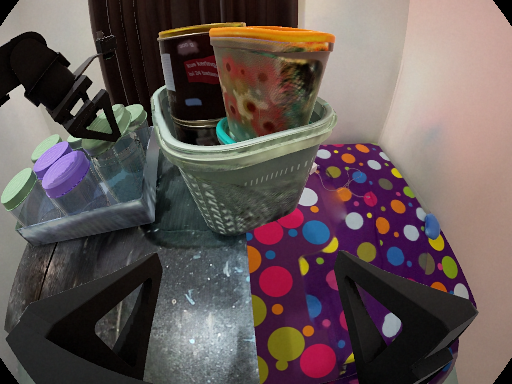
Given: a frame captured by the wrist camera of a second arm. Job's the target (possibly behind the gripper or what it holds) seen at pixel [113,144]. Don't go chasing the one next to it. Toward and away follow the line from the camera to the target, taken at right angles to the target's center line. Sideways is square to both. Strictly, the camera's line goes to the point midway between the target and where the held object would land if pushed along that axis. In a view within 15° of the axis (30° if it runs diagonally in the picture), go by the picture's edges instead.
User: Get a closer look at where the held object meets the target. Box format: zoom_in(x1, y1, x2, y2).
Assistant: zoom_in(60, 90, 160, 190)
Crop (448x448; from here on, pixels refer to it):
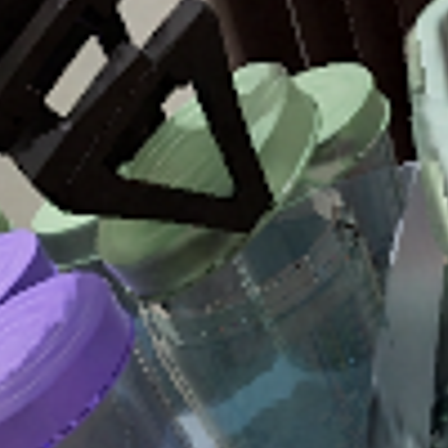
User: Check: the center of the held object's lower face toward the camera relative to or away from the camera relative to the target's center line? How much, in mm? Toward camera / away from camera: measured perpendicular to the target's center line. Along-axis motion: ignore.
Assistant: Can't tell exactly from this view: probably between 3.0 mm toward and 14.0 mm away. I'd look again from closer, or from another side.
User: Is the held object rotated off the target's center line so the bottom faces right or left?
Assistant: right
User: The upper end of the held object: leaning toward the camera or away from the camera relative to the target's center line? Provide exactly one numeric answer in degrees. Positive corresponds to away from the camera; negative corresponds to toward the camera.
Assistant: -5
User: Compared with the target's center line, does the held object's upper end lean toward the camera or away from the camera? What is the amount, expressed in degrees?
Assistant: toward, 5 degrees
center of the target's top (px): [237, 242]
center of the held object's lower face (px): [216, 191]
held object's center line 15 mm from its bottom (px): [192, 164]
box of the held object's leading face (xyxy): [124, 92, 321, 303]
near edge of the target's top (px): [258, 291]
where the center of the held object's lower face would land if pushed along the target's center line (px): [236, 241]
